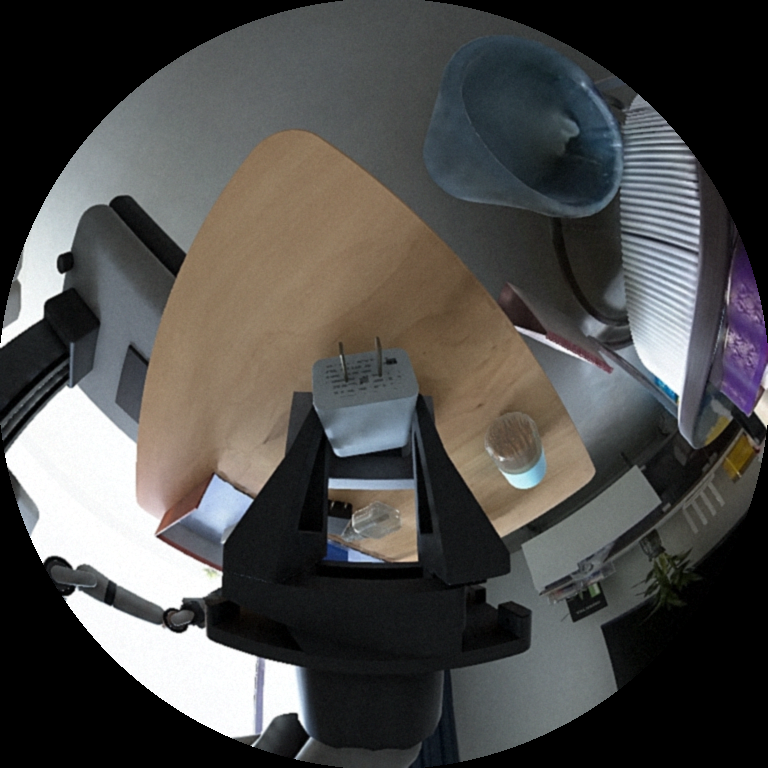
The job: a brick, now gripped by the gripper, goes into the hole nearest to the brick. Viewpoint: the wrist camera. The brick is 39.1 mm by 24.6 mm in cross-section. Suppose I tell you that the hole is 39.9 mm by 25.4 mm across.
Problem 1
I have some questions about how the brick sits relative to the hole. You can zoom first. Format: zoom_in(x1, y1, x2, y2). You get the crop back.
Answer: zoom_in(260, 310, 450, 500)
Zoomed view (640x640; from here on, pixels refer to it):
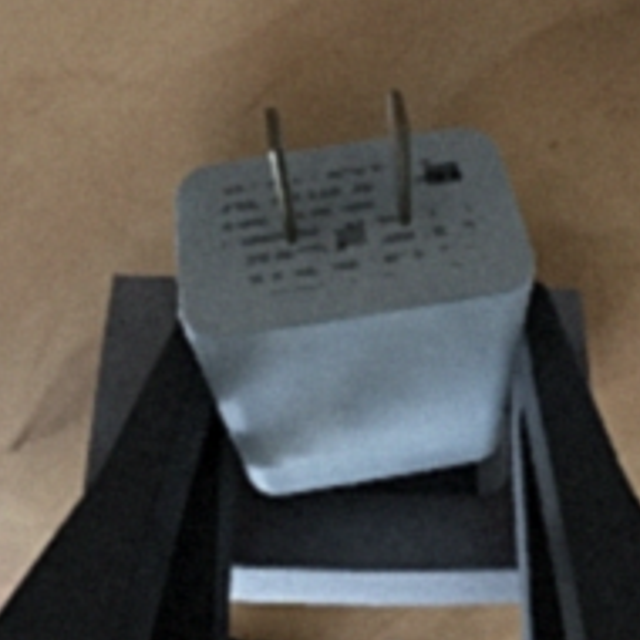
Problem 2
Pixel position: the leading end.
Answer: (366, 408)
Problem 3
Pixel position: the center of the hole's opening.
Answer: (386, 418)
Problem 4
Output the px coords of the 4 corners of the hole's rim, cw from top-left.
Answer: (267, 344), (502, 350), (511, 494), (259, 490)
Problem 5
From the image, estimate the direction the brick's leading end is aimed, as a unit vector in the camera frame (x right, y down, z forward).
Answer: [0.00, 0.58, 0.81]
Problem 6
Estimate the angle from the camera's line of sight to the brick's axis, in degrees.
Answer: 25.6
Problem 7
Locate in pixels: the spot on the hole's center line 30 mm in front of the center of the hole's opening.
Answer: (398, 343)
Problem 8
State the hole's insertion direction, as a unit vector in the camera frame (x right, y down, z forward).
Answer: [-0.09, 0.50, 0.86]
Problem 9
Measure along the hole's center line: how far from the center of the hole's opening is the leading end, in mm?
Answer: 5.5 mm
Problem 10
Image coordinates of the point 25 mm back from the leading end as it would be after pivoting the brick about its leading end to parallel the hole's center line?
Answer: (373, 343)
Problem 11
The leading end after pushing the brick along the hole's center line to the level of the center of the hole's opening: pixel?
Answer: (365, 419)
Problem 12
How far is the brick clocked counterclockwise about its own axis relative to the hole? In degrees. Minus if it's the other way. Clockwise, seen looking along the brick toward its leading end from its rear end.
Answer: 9.9
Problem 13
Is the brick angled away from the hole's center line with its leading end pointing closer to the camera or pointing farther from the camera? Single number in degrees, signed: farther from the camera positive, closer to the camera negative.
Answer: -4.7
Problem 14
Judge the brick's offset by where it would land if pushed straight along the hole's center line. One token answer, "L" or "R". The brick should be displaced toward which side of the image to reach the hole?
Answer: R
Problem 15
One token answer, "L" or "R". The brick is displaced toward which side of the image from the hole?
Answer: L
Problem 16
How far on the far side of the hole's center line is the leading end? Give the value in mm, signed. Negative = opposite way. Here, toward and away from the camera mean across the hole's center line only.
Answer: -0.7
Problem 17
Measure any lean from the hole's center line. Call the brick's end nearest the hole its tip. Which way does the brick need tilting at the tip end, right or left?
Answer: Left
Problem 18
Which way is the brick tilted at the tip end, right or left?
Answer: Right
